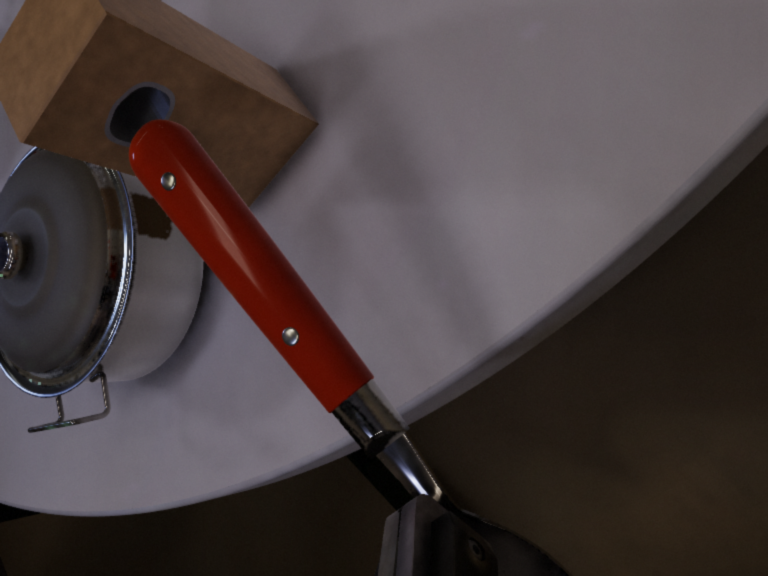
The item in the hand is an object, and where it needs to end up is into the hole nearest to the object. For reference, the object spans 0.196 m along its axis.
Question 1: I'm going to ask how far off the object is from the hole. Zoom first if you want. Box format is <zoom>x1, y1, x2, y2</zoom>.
<zoom>10, 0, 380, 370</zoom>
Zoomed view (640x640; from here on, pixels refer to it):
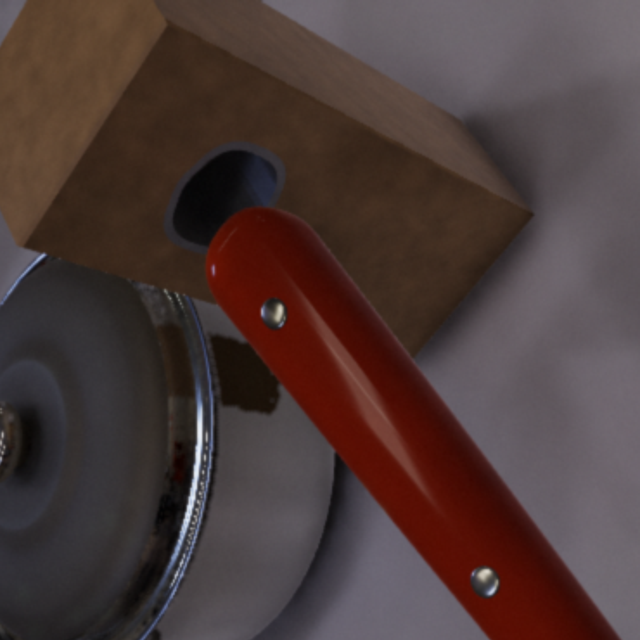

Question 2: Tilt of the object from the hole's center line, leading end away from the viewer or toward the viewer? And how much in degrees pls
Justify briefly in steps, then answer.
If it were straight, the object would be seen about 43° from end-on
It's seen about 59° from end-on
Its tail end leans 59 - 43 = 16° away from the viewer, so its leading end points toward the viewer
So: toward, 16 deg

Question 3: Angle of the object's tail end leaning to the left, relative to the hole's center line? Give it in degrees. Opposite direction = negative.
-7

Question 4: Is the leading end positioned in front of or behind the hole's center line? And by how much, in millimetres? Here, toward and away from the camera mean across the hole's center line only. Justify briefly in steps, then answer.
Leading end at [232, 224], hole at [225, 199]
Gap along the axis ≈ 14.3 mm
Pushed straight in, it lands at [197, 166]
Its miss has a component of 42.2 px toward the viewer
Scale that way ≈ 5.13 px/mm
Offset = 42.2 / 5.13 = 8.2 mm
So: in front, 8.2 mm

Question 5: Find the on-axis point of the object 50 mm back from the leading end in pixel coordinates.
[431, 477]

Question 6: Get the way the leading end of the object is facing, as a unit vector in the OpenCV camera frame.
[-0.63, -0.77, 0.13]

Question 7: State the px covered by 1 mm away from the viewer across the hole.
4.9

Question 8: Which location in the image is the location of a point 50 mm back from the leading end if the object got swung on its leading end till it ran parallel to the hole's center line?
[375, 463]
